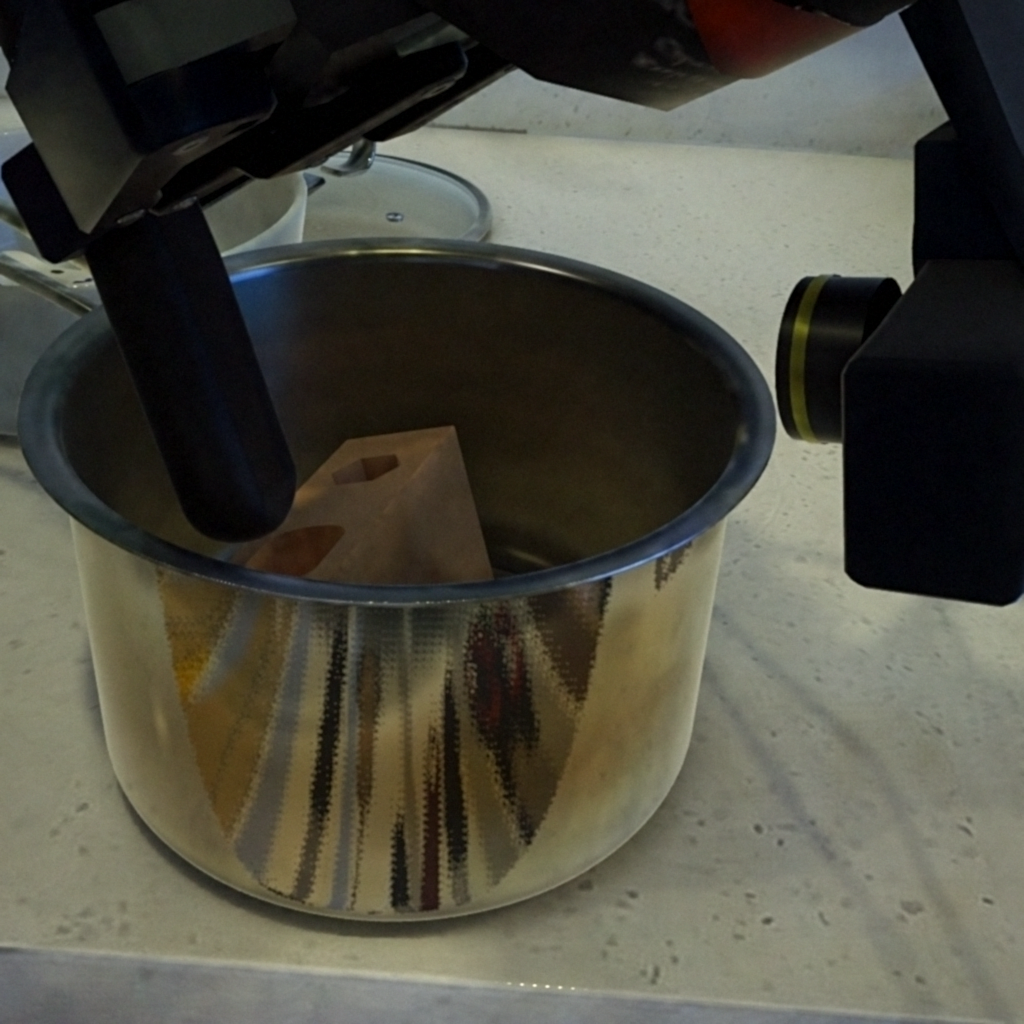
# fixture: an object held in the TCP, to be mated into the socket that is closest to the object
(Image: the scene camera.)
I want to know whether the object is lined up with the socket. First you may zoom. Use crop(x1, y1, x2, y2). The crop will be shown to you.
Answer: crop(0, 120, 610, 730)
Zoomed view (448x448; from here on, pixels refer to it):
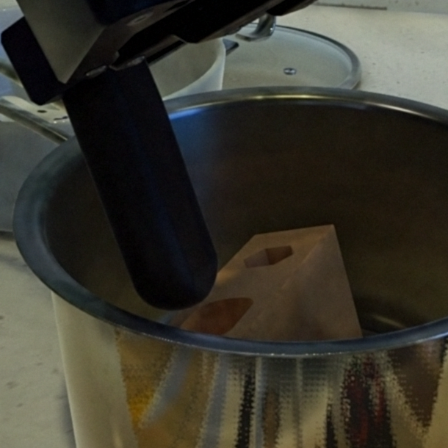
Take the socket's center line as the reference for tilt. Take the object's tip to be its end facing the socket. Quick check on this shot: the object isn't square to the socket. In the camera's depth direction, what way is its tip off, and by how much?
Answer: Toward the camera, 2.7°
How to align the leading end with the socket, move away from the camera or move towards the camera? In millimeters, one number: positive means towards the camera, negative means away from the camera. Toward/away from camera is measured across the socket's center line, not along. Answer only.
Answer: -4
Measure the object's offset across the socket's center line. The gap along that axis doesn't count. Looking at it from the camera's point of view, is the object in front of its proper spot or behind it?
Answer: front
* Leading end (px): (190, 305)
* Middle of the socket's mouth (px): (213, 318)
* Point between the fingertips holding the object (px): (67, 57)
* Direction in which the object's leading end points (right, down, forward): [0.29, 0.90, 0.34]
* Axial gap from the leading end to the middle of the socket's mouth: 8 mm
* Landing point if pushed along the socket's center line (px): (197, 328)
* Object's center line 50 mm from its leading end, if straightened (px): (139, 151)
